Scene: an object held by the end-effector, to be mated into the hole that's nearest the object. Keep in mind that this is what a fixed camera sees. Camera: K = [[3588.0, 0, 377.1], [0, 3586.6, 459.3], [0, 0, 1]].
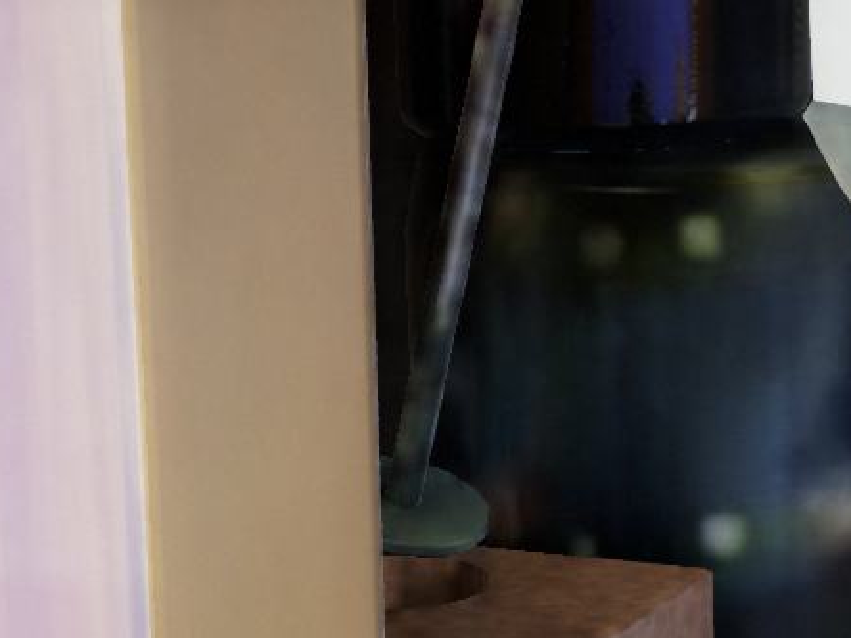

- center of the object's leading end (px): (400, 511)
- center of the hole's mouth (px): (391, 582)
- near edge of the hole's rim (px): (391, 610)
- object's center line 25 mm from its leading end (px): (431, 359)
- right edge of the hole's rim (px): (491, 578)
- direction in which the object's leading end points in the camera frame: [-0.17, 0.87, 0.47]
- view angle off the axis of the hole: 74°
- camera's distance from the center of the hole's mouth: 52.0 cm
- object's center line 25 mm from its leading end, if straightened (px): (394, 342)
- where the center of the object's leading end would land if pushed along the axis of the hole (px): (402, 579)

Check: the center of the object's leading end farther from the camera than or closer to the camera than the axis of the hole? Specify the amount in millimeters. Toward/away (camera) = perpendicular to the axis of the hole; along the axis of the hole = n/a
1.3 mm farther

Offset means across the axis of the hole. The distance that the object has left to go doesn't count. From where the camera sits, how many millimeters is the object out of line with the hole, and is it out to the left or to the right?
1.7 mm, to the right

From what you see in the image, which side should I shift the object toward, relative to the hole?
The left

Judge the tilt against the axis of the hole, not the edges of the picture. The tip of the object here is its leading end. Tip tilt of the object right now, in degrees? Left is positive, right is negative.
+12°

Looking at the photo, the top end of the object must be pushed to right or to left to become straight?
left

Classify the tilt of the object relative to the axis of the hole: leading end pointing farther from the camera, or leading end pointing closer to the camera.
farther

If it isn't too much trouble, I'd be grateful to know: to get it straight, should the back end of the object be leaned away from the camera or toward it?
Away
